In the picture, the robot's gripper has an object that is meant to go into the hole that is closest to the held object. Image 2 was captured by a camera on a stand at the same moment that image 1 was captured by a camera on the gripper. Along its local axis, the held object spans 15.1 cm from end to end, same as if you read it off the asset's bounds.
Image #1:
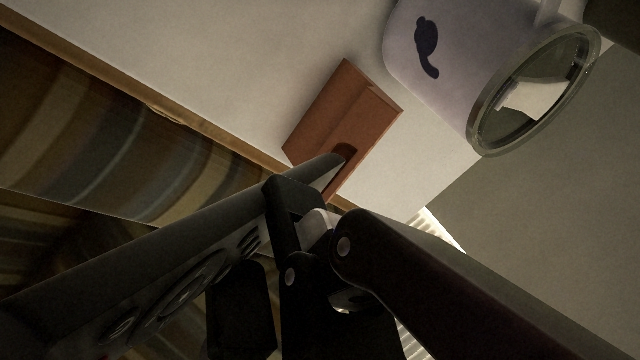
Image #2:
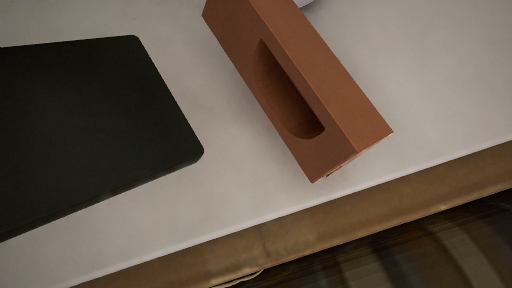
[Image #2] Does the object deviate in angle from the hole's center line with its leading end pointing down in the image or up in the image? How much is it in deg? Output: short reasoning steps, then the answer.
Leading end at [165, 104]
30 mm back along its center line: [31, 139]
If it were straight, that would be at [30, 136]
The difference has a component of 2.8 px down in the image
At about 4.99 px/mm, that's 2.8 / 4.99 = 0.6 mm
Its tail end leans asin(0.6 / 30) = 1° that way, so its leading end points up in the image
Final answer: Up, 1 degree
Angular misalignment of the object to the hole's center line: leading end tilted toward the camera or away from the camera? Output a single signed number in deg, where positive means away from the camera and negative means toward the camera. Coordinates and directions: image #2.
-1
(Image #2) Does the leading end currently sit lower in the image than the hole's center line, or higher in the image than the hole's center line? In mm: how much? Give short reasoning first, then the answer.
Leading end at [165, 104], hole at [280, 95]
Gap along the axis ≈ 42.7 mm
Pushed straight in, it lands at [277, 78]
Its miss has a component of 17.5 px up in the image
Scale that way ≈ 2.86 px/mm
Offset = 17.5 / 2.86 = 6.1 mm
Final answer: Higher, 6.1 mm
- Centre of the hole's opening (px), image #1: [330, 165]
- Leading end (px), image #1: [316, 177]
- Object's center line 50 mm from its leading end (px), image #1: [273, 204]
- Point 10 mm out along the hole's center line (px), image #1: [325, 168]
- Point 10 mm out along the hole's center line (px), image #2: [260, 101]
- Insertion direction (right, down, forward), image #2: [0.74, -0.30, 0.60]
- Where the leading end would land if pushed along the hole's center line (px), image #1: [338, 163]
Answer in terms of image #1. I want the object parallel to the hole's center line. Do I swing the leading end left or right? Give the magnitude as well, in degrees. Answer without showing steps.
Left, 1 degree
